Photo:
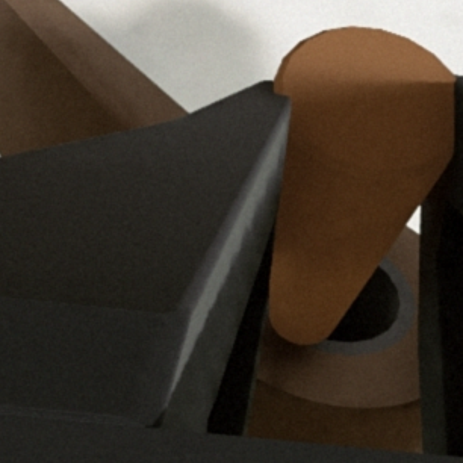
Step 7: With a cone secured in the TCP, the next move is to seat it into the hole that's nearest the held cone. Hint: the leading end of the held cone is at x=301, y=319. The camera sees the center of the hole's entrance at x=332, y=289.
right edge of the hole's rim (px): x=399, y=313
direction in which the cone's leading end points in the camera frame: [-0.21, 0.57, 0.80]
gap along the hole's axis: 1 mm
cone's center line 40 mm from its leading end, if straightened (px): x=402, y=24
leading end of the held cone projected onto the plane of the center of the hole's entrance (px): x=298, y=327
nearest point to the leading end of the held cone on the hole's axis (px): x=335, y=282
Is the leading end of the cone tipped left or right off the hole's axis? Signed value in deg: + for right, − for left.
+0.3
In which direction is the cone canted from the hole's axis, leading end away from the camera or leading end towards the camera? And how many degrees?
away, 15.9 degrees
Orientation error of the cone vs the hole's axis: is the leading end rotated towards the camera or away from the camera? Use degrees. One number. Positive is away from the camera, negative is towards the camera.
+15.9
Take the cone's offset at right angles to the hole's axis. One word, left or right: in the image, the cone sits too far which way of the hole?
left
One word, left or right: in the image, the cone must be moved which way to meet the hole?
right
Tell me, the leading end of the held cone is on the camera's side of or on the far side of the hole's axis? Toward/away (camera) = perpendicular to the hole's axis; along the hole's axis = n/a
camera's side
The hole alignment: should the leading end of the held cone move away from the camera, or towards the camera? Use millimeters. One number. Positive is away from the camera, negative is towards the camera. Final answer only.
+8
